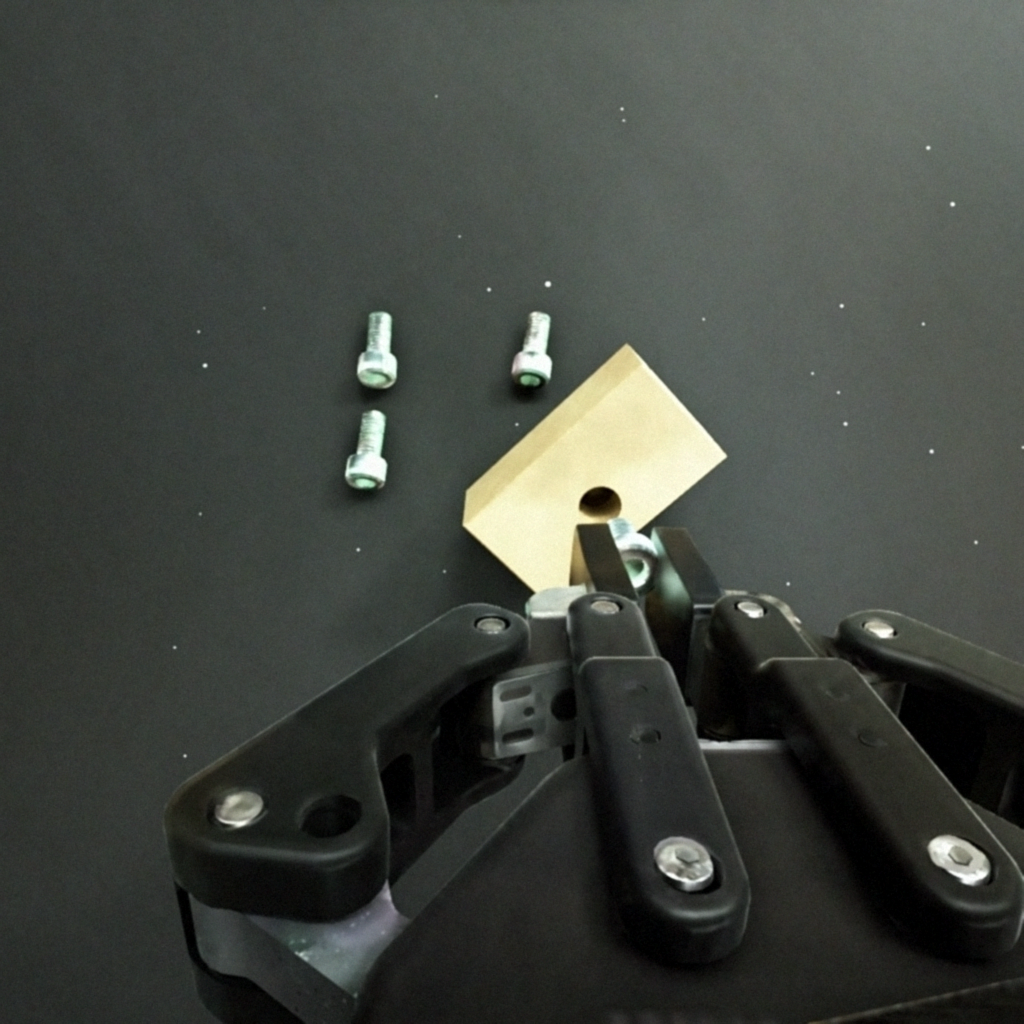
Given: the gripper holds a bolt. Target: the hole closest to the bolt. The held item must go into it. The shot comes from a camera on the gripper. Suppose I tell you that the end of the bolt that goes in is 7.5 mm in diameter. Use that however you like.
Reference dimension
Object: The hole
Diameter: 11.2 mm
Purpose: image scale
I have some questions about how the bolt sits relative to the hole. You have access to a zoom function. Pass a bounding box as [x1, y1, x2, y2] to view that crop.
[500, 430, 690, 620]
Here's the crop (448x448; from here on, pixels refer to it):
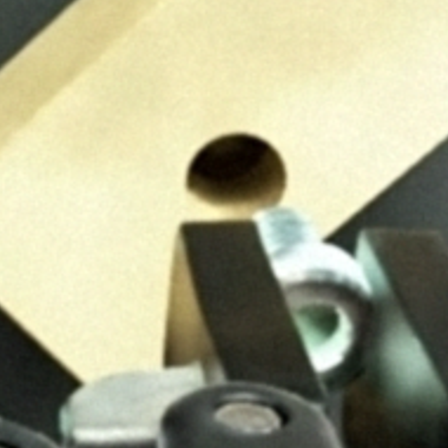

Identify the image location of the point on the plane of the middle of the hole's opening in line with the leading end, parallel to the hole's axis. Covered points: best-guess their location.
[256, 174]

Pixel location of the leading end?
[279, 241]

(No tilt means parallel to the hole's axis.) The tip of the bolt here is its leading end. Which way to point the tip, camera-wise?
Toward the camera.

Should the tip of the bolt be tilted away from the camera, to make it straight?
No

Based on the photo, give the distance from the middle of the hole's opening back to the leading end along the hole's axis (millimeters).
18.0

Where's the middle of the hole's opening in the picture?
[236, 180]

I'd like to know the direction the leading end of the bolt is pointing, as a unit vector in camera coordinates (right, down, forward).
[0.00, -0.32, 0.95]

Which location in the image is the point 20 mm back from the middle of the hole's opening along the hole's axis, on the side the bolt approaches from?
[260, 256]

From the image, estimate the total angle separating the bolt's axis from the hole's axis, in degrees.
4
